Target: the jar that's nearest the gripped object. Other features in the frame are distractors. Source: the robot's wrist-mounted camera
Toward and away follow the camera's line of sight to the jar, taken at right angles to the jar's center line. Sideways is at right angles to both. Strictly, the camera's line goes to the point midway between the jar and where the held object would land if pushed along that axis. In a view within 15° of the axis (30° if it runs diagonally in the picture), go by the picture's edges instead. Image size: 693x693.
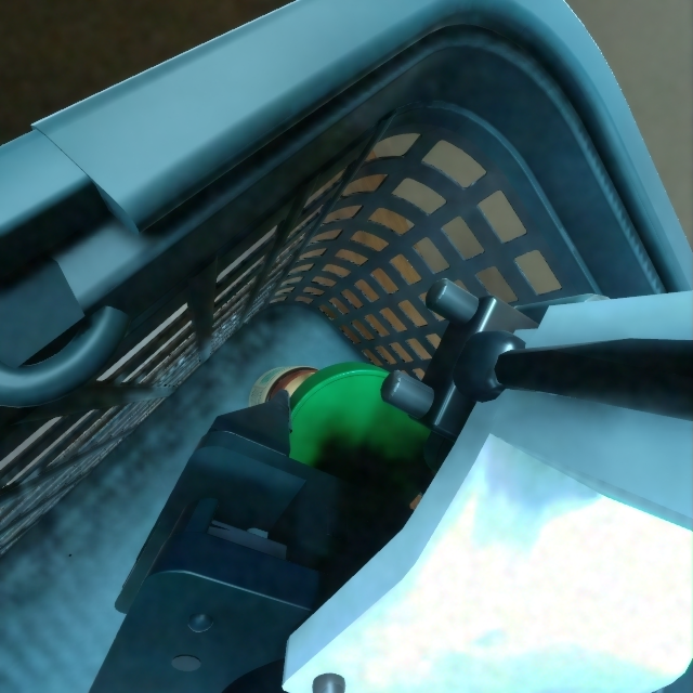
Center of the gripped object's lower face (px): (351, 432)
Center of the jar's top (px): (314, 410)
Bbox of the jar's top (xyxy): [274, 370, 349, 451]
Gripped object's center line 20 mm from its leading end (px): (361, 449)
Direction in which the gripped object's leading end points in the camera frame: [-0.20, -0.07, 0.98]
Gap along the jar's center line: 86.1 mm
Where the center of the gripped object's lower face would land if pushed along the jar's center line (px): (293, 411)
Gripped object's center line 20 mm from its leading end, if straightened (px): (374, 440)
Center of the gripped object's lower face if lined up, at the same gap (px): (379, 429)
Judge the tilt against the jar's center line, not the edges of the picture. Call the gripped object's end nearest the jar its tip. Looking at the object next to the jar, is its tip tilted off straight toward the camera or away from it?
Its tip is tilted off away from the camera.
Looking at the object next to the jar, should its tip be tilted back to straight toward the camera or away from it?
Its tip should be tilted back toward the camera.
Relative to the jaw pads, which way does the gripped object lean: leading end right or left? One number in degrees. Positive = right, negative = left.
0.5
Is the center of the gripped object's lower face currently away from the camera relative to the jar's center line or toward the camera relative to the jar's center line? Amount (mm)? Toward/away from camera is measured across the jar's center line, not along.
Toward, 14.9 mm
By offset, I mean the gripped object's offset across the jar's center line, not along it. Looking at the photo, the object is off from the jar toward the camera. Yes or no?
Yes
